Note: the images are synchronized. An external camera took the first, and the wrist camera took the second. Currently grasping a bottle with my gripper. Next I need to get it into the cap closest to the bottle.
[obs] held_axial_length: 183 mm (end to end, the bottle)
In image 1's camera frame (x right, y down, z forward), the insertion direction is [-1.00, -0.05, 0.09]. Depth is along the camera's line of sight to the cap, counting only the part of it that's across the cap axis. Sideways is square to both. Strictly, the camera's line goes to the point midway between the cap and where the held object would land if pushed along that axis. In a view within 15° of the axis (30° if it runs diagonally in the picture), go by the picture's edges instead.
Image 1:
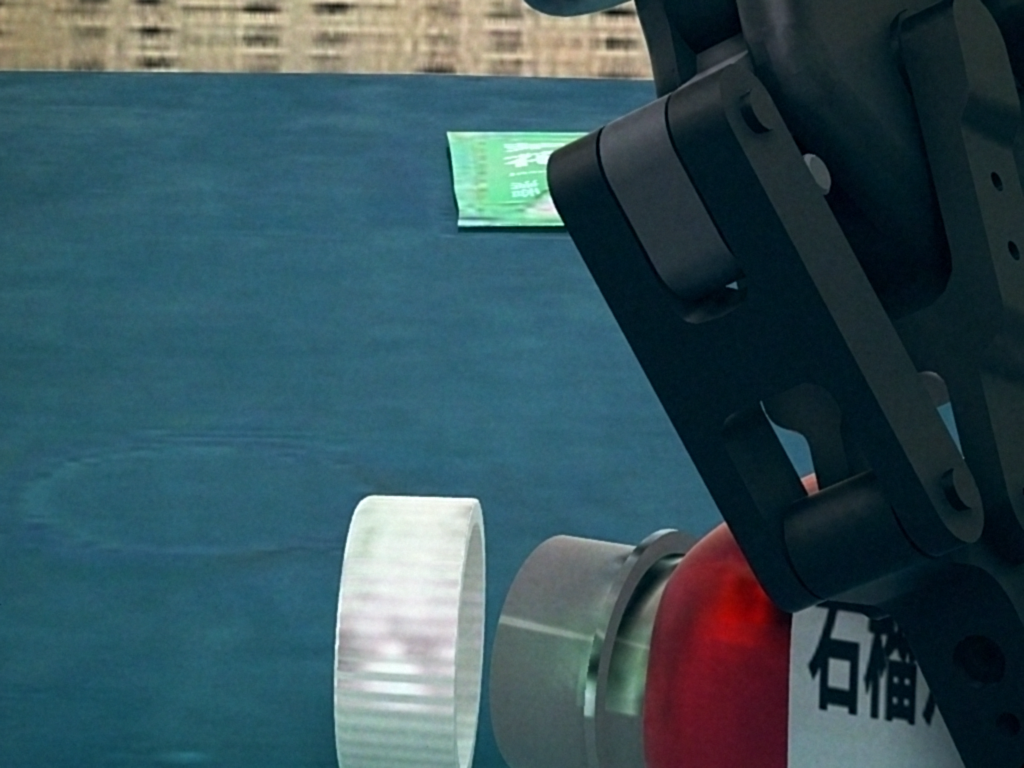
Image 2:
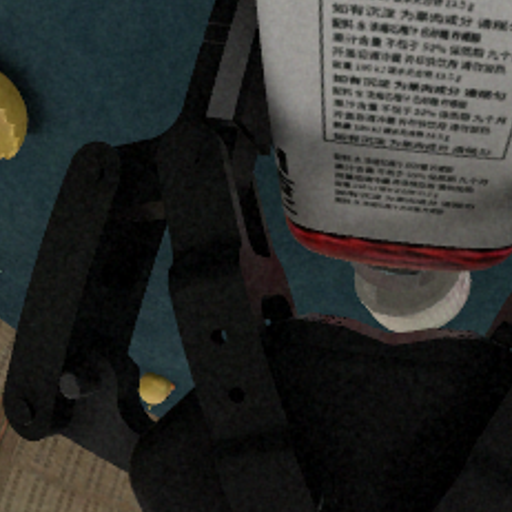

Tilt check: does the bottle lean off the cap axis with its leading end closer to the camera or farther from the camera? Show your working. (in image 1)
If it were straight, the bottle would be seen about 86° from end-on
It's seen about 64° from end-on
Its rear end leans 86 - 64 = 22° closer to the camera, so its leading end points farther from the camera
Answer: Farther
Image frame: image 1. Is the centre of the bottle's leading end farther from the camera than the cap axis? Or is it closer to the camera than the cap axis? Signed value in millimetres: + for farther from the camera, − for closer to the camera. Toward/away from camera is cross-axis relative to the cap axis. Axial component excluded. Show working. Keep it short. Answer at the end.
Image 1: leading end at (547, 655), cap at (470, 647)
Image 2: leading end at (397, 248), cap at (406, 266)
Let g be the gap along the axis, d the offset away from image 1's camera, and s the offset downward in image 1
s ≈ 0.6 mm
In image 1 it looks 10.5 mm out along the axis: 1.0 g + 0.09 d = 10.5
In image 2 it looks 0.2 mm across the axis (right is positive): -0.67 d + 0.74 s = 0.2
Solving: g = 10.5 mm, d = 0.4 mm
Answer: 0.4
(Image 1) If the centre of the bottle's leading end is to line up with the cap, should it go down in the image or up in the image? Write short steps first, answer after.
Leading end at (547, 655), cap at (470, 647)
Gap along the axis ≈ 10.5 mm
Pushed straight in, it lands at (470, 651)
Its miss has a component of 4.6 px down in the image
Scale that way ≈ 7.39 px/mm
Offset = 4.6 / 7.39 = 0.6 mm
Answer: Up
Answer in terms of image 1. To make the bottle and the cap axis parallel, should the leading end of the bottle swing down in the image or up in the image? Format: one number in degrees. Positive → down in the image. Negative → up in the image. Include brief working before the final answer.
Leading end at (547, 655)
50 mm back along its center line: (889, 713)
If it were straight, that would be at (918, 675)
The difference has a component of 39.3 px down in the image
At about 7.6 px/mm, that's 39.3 / 7.6 = 5.2 mm
Its rear end leans asin(5.2 / 50) = 6° that way, so its leading end points up in the image
Answer: 6
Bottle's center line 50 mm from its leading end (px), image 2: (410, 145)
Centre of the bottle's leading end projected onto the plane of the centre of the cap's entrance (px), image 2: (406, 265)
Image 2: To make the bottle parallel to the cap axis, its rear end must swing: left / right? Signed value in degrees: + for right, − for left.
-19
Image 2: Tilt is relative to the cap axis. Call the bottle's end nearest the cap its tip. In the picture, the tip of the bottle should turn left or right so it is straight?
right
